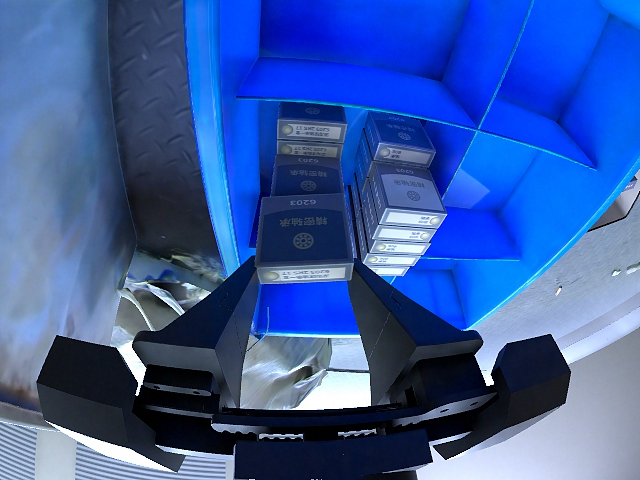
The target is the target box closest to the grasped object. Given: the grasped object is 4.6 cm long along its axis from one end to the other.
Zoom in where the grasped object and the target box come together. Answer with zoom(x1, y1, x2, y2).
zoom(180, 100, 380, 300)
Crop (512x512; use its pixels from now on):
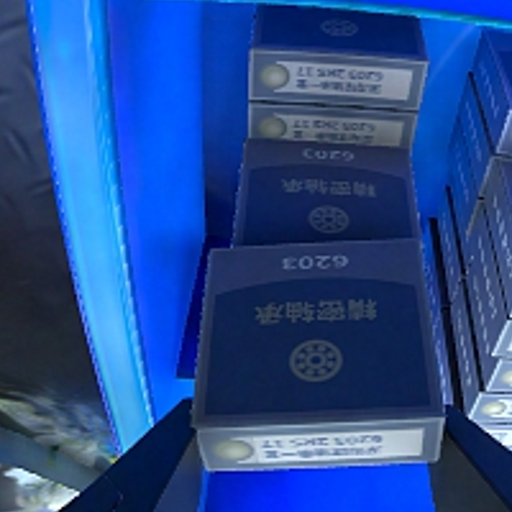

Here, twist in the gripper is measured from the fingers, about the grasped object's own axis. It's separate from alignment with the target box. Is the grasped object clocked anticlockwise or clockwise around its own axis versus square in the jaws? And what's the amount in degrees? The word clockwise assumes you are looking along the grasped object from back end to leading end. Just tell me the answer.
Anticlockwise, 7°

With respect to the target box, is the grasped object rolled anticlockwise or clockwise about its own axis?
Anticlockwise

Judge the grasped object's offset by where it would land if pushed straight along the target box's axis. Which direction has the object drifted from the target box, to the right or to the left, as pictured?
It has drifted to the left.

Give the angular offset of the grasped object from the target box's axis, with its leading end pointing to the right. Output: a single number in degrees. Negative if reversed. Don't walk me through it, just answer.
-1

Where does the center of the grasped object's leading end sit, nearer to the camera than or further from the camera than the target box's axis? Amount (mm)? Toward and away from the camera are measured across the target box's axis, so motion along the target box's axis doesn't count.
Further, 2.0 mm

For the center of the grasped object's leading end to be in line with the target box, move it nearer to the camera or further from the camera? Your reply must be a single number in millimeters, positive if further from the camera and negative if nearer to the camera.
-2.0

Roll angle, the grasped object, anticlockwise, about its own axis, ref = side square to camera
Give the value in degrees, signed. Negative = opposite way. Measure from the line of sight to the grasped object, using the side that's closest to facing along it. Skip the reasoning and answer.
+3
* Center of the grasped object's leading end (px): (316,268)
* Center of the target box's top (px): (332,123)
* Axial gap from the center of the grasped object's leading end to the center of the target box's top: 51.5 mm
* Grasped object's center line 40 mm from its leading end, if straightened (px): (317,423)
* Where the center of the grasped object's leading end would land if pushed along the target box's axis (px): (316,129)
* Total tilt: 1°
